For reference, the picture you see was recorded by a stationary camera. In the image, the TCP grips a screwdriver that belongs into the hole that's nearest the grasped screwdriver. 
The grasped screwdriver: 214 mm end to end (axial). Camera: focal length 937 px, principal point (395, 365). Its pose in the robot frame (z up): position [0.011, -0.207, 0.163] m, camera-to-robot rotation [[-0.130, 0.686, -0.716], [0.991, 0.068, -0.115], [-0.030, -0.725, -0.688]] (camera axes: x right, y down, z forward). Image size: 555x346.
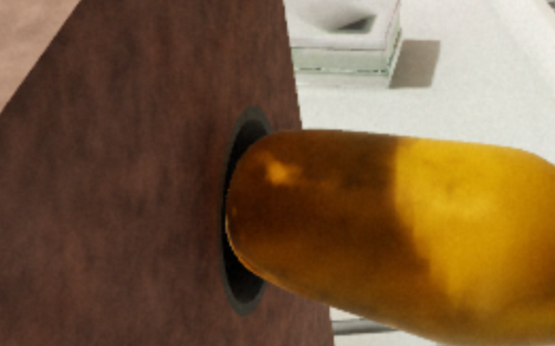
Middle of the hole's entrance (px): (251, 213)
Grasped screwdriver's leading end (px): (234, 194)
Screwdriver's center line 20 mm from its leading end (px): (390, 229)
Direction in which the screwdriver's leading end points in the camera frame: [-0.97, -0.22, 0.06]
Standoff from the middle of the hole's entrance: 2 mm
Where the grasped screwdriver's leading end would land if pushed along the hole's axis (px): (221, 194)
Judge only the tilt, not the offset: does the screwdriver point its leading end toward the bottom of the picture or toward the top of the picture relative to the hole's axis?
Up
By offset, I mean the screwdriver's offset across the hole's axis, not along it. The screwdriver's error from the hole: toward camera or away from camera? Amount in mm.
Toward camera, 13 mm.
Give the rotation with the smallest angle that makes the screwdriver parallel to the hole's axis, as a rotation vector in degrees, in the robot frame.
[9, 0, 2]
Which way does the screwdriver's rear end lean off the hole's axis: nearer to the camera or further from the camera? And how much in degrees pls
3 degrees further
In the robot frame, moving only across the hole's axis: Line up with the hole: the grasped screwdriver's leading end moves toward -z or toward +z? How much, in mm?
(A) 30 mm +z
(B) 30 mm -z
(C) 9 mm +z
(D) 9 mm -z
D
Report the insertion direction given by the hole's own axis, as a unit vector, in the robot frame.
[-0.03, -1.00, 0.00]
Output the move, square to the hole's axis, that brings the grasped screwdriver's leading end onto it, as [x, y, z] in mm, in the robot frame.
[-9.4, 0.3, -9.3]
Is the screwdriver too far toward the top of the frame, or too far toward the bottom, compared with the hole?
Too far toward the top
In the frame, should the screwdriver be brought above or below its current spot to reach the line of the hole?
Below
